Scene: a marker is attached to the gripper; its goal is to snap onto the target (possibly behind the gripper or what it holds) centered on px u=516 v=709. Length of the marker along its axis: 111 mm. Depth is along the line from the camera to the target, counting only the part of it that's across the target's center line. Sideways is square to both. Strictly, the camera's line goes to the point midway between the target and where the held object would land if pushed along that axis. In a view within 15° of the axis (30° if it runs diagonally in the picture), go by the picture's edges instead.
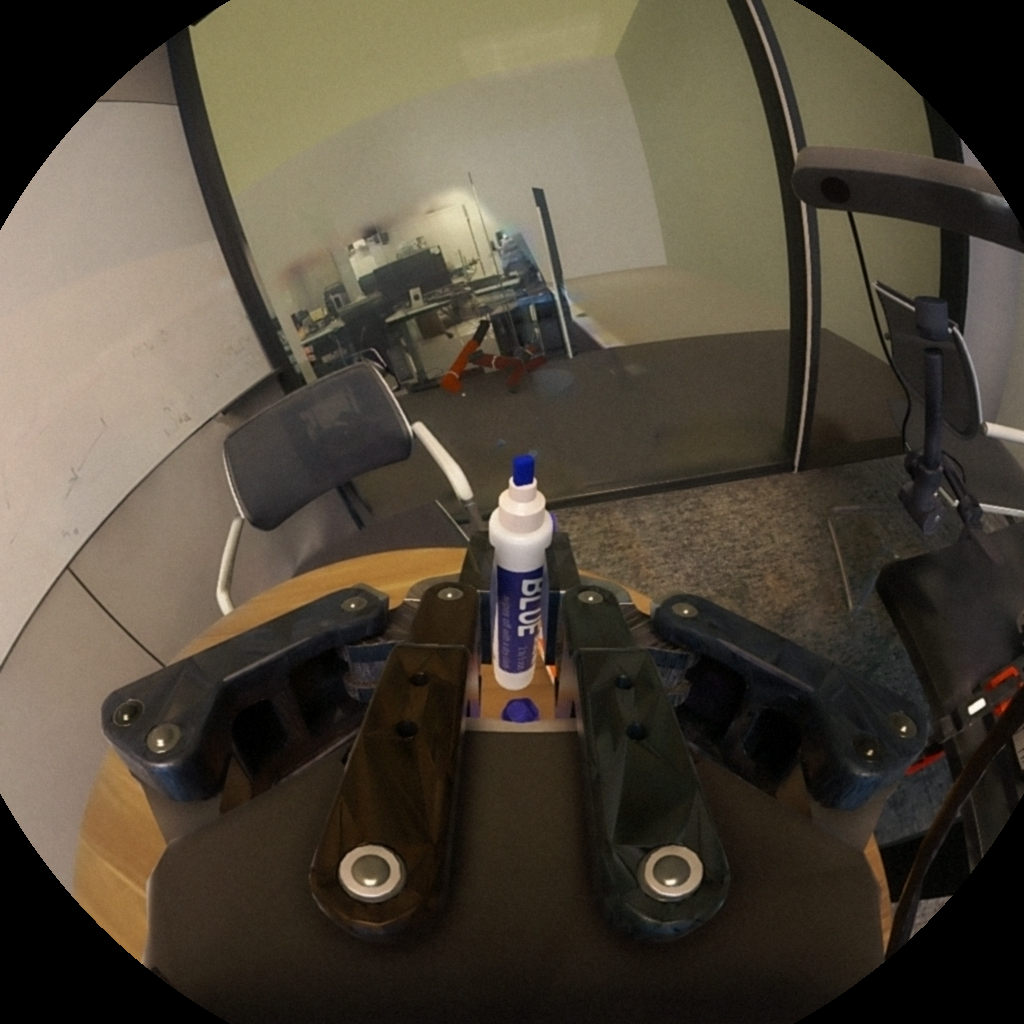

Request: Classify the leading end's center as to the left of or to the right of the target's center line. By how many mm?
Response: right, 7.7 mm
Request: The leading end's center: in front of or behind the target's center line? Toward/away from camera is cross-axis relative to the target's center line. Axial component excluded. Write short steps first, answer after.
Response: Leading end at x=514, y=673, target at x=516, y=709
Gap along the axis ≈ 29.9 mm
Pushed straight on, it lands at x=528, y=700
Its miss has a component of 2.1 px away from the viewer
Scale that way ≈ 1.73 px/mm
Offset = 2.1 / 1.73 = 1.2 mm
So: behind
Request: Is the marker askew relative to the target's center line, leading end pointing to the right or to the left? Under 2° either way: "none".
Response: left
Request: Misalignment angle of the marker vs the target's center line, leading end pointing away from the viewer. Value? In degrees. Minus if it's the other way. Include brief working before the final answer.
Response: Leading end at x=514, y=673
50 mm back along its center line: x=517, y=609
If it were straight, that would be at x=478, y=606
The difference has a component of 17.8 px toward the viewer
At about 2.17 px/mm, that's 17.8 / 2.17 = 8.2 mm
Its rear end leans asin(8.2 / 50) = 9° that way, so its leading end points away from the viewer
So: 9
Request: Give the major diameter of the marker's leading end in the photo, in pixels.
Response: 39 px
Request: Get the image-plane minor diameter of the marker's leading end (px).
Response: 34 px
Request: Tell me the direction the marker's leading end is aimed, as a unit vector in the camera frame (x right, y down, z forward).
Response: [-0.02, 0.75, 0.66]
